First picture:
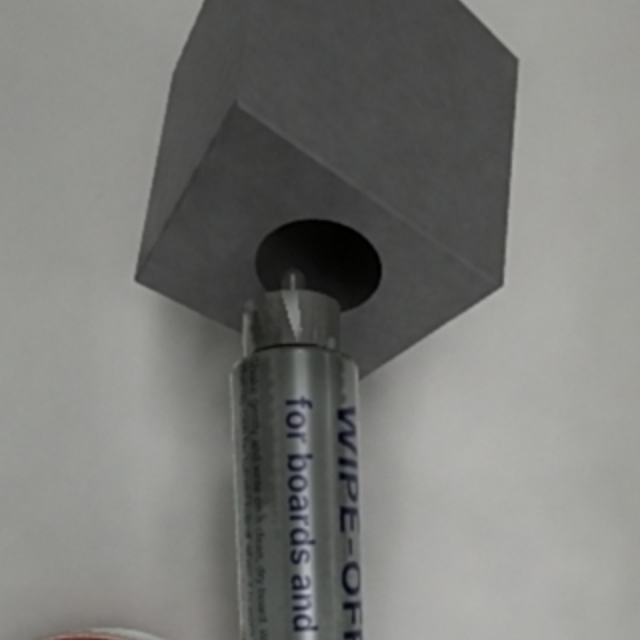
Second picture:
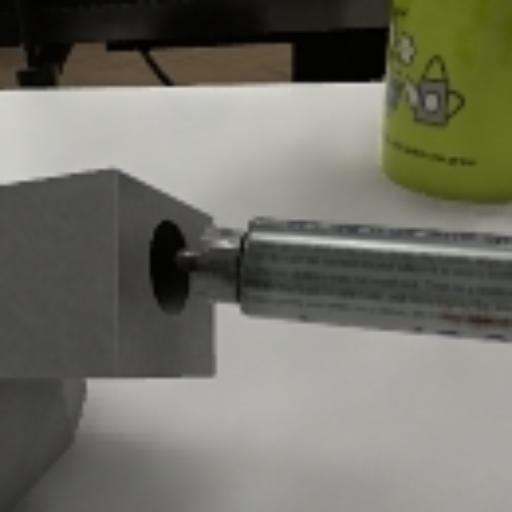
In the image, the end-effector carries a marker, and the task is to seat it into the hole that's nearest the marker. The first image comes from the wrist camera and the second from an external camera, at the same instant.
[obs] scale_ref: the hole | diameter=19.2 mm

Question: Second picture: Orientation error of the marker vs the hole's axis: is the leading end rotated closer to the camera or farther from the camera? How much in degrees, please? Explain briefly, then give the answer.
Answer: If it were straight, the marker would be seen about 65° from end-on
It's seen about 79° from end-on
Its rear end leans 79 - 65 = 14° farther from the camera, so its leading end points closer to the camera
Final answer: 14° closer
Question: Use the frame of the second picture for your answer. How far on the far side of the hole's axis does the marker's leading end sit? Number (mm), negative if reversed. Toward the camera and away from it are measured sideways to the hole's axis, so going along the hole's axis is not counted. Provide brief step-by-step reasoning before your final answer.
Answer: The second picture: leading end at (174, 259), hole at (171, 268)
The first picture: leading end at (291, 270), hole at (317, 271)
Let g be the gap along the axis, d the offset away from the second picture's camera, and s the offset downward in the second picture
s ≈ -1.7 mm
In the second picture it looks 0.8 mm out along the axis: 0.91 g + 0.42 d = 0.8
In the first picture it looks -3.9 mm across the axis (right is positive): 0.94 d - 0.35 s = -3.9
Solving: g = 3.1 mm, d = -4.8 mm
Final answer: -4.8
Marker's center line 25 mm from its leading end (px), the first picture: (296, 445)
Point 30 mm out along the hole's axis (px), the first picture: (294, 456)
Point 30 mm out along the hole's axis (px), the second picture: (322, 257)
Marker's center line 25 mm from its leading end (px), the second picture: (308, 270)
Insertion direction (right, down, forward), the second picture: [-0.89, 0.03, 0.46]
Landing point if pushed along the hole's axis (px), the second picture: (160, 260)
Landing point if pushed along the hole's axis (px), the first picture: (293, 251)
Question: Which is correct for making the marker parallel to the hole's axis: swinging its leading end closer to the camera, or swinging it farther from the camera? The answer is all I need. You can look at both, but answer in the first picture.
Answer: Farther
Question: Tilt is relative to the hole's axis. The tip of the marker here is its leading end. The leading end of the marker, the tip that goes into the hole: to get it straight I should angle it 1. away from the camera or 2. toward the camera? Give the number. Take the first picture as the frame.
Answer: 1
